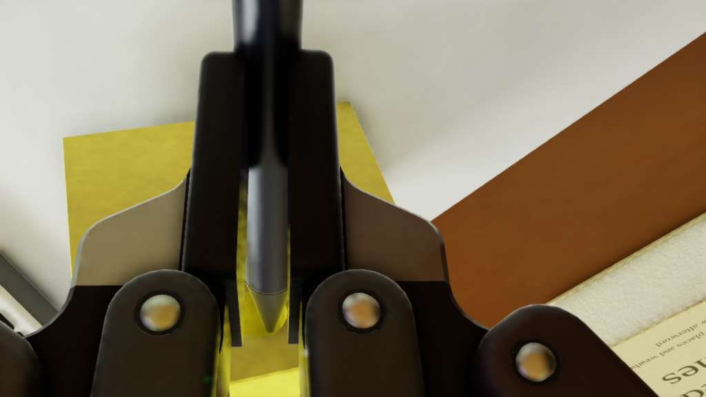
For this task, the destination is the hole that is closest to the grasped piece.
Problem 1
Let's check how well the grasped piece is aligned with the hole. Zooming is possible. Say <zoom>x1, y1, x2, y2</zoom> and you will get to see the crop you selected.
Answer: <zoom>160, 197, 360, 397</zoom>
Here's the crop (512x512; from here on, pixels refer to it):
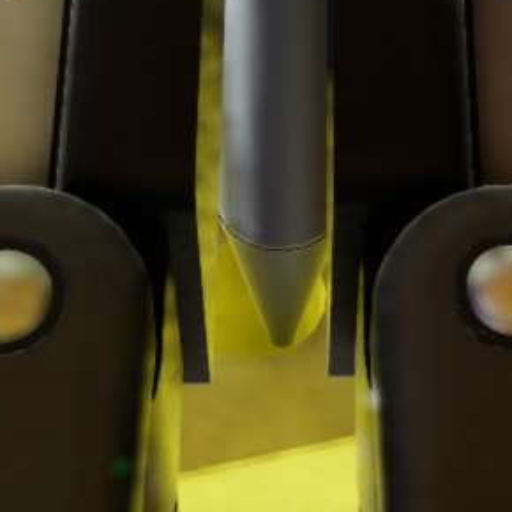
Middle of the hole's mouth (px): (253, 296)
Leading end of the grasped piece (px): (282, 334)
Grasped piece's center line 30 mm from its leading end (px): (280, 106)
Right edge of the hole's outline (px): (326, 295)
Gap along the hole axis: 3 mm
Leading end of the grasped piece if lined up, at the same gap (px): (252, 274)
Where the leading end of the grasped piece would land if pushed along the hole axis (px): (282, 356)
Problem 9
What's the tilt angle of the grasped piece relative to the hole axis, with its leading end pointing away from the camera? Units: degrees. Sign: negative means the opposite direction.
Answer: 1
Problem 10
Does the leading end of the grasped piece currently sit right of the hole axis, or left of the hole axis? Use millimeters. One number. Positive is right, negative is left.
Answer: 2
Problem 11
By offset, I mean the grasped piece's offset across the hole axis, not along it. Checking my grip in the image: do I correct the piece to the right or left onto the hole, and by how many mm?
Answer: Left, 2 mm
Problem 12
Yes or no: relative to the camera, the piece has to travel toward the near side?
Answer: No
